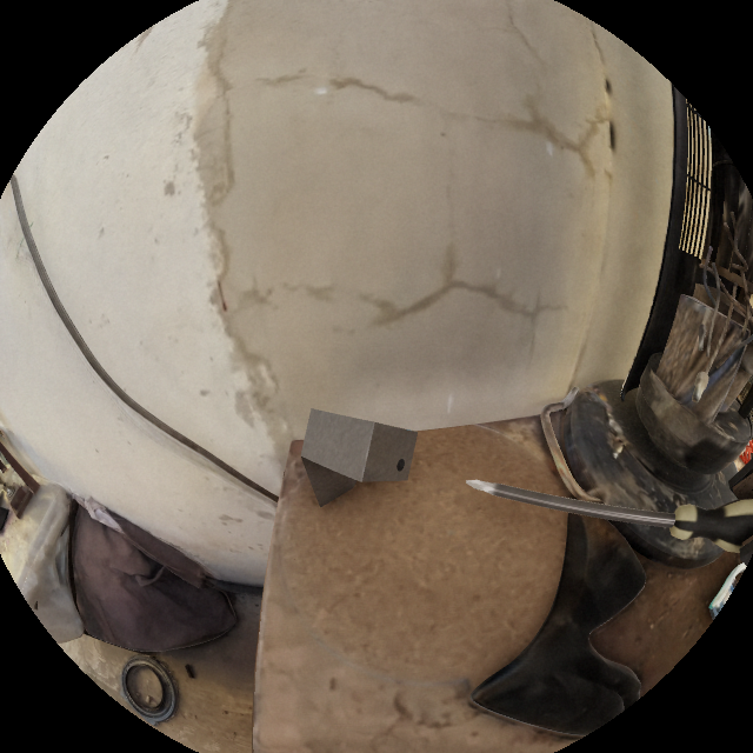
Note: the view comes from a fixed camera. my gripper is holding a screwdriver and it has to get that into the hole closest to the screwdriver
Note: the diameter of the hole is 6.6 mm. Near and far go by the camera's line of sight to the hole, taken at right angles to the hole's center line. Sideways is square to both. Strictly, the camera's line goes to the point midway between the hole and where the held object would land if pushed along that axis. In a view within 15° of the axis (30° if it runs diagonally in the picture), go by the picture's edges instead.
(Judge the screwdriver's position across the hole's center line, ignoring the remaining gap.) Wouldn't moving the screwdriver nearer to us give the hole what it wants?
No
